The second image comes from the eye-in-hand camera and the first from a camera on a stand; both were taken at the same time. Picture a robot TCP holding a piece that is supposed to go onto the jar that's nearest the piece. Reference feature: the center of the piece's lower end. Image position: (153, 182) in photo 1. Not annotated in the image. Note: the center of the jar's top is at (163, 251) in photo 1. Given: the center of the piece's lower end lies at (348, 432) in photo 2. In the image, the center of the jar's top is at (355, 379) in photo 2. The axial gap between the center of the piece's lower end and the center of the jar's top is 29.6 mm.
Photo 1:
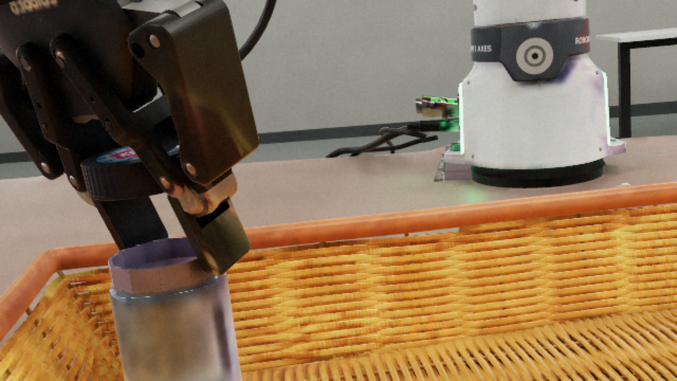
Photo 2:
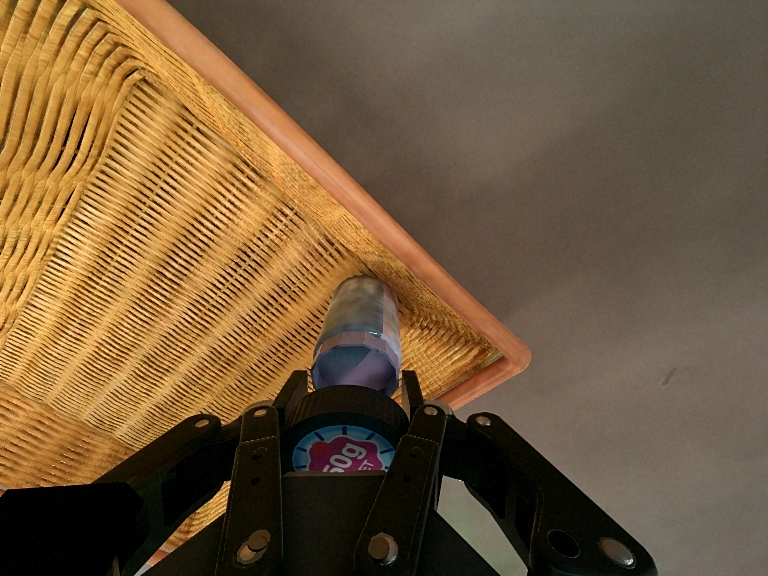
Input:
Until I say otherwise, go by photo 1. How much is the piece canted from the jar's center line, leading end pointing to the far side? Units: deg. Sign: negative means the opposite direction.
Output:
1

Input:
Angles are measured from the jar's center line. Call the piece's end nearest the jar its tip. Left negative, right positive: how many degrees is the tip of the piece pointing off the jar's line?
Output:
3°

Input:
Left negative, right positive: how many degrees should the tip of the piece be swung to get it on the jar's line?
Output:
-3°

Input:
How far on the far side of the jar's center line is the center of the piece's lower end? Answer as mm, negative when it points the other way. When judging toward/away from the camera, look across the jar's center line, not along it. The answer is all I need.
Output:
0.6

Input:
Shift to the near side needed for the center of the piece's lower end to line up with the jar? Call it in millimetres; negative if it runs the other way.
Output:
0.6
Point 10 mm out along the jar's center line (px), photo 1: (160, 228)
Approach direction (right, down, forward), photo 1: [0.10, 0.97, 0.21]
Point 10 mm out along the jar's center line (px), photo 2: (352, 394)
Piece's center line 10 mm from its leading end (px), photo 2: (345, 454)
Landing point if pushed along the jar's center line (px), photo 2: (355, 380)
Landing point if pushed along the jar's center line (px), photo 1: (164, 251)

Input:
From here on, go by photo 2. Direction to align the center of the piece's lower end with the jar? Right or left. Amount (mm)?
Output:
0.4 mm left

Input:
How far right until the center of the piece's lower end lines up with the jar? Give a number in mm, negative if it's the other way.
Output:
-0.4
